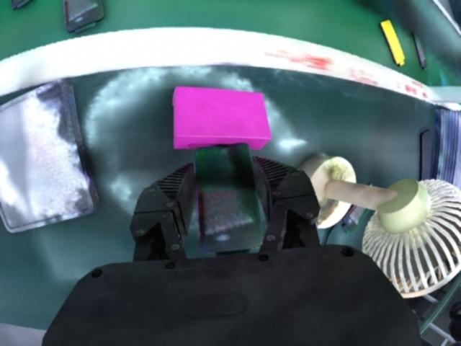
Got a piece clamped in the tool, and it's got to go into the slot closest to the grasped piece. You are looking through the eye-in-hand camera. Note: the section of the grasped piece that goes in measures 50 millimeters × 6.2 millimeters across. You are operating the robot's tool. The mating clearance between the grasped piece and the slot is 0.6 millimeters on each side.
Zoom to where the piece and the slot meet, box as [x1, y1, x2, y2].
[150, 120, 310, 280]
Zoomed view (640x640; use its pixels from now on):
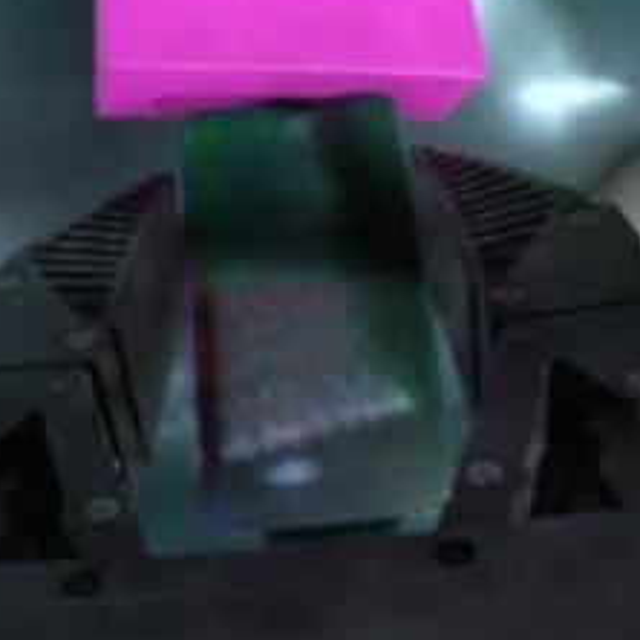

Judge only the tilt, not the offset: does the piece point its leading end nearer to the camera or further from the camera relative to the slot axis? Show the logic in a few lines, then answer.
If it were straight, the piece would be seen about 67° from end-on
It's seen about 59° from end-on
Its tail end leans 67 - 59 = 8° nearer to the camera, so its leading end points further from the camera
Final answer: further

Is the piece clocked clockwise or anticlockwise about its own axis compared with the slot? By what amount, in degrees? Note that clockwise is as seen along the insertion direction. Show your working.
Across its leading end, its midline runs from (188, 119) to (387, 96)
Matched to the slot, that would run from (188, 102) to (382, 112)
So it's rolled about 19° anticlockwise
Final answer: 19° anticlockwise

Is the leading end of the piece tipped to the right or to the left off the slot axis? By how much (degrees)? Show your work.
Leading end at (287, 107)
50 mm back along its center line: (309, 314)
If it were straight, that would be at (310, 321)
The difference has a component of 1.3 px to the left
At about 4.72 px/mm, that's 1.3 / 4.72 = 0.3 mm
Its tail end leans asin(0.3 / 50) = 0° that way
Final answer: 0°
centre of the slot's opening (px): (266, 103)
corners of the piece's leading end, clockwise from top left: (186, 113), (388, 89), (387, 102), (191, 126)
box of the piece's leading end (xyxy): [186, 89, 388, 126]
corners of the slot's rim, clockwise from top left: (157, 95), (376, 98), (366, 111), (153, 109)
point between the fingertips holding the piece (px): (298, 215)
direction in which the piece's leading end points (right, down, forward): [-0.10, -0.91, 0.40]
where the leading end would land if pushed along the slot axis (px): (287, 105)
